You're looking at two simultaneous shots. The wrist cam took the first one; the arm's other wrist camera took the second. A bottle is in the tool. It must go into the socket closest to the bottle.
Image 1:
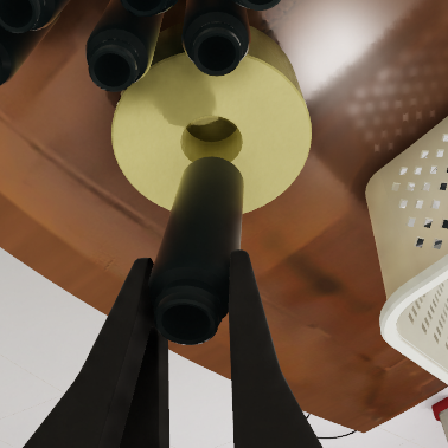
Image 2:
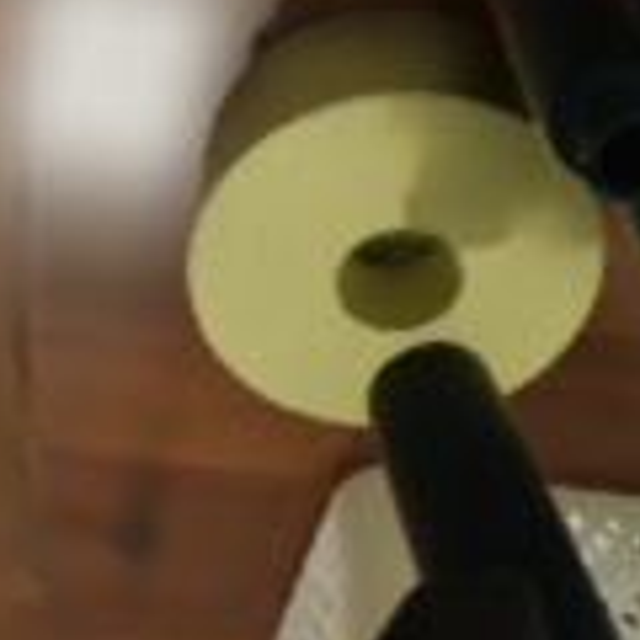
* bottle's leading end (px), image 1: (212, 183)
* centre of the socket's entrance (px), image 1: (211, 142)
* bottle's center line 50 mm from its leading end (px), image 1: (193, 283)
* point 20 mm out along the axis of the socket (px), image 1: (211, 176)
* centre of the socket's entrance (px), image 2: (399, 282)
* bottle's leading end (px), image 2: (429, 394)
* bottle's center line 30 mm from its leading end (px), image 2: (486, 537)
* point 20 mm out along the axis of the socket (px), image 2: (411, 366)
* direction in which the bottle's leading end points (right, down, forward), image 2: [-0.33, -0.54, 0.77]
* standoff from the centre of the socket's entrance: 26.7 mm
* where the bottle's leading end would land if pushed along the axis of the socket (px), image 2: (411, 278)
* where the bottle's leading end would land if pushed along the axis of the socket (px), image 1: (212, 137)

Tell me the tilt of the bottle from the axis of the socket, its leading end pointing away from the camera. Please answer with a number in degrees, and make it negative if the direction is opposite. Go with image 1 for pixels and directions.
10

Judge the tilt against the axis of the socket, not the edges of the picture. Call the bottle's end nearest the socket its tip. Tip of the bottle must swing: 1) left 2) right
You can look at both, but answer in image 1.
1

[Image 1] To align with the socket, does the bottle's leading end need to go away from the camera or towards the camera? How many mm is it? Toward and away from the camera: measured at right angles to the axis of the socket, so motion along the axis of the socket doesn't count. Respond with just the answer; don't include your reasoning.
away, 2.0 mm

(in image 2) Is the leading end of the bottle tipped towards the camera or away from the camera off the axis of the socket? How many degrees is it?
away, 8 degrees

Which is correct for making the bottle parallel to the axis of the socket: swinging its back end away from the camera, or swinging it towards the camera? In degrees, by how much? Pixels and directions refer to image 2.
away, 8 degrees

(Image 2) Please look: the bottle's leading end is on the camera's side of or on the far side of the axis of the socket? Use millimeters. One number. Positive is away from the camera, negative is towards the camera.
-0.5
